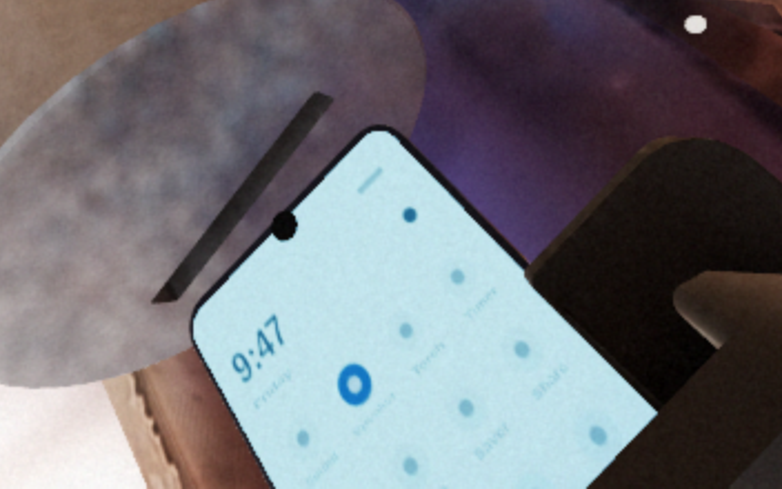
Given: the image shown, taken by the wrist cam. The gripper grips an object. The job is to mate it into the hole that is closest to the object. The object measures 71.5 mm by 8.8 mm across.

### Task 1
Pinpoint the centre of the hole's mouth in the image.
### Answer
(242, 201)

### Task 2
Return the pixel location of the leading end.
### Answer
(284, 216)

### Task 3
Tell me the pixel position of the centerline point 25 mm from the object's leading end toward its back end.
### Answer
(345, 298)

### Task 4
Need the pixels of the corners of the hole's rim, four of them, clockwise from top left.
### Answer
(314, 90), (335, 98), (177, 301), (148, 304)

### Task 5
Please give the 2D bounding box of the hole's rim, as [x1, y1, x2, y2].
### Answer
[148, 90, 335, 304]

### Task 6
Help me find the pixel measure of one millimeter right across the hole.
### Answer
4.0

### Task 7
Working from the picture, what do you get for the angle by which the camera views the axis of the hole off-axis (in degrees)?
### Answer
59.4

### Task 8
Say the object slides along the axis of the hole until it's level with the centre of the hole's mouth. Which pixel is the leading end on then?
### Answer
(259, 182)

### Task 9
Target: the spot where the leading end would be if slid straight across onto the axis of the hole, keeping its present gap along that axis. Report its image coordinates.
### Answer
(266, 236)

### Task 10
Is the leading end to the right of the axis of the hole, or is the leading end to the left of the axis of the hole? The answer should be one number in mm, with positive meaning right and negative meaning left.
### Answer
+6.3

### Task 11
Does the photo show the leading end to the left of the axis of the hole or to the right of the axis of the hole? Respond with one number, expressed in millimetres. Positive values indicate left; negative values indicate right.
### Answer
-6.3

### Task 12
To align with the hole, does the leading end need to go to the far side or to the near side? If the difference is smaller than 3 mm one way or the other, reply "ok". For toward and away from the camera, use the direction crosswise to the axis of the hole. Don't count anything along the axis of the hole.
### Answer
ok

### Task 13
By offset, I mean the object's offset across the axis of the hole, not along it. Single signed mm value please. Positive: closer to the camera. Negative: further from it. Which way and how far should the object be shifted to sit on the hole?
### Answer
-2.2

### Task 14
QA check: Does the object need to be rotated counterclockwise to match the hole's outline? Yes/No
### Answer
Yes

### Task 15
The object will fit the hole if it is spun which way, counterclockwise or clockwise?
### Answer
counterclockwise

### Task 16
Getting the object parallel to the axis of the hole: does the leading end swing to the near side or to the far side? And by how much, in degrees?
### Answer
4.2 degrees to the far side

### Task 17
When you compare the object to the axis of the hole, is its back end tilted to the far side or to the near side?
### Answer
Far side
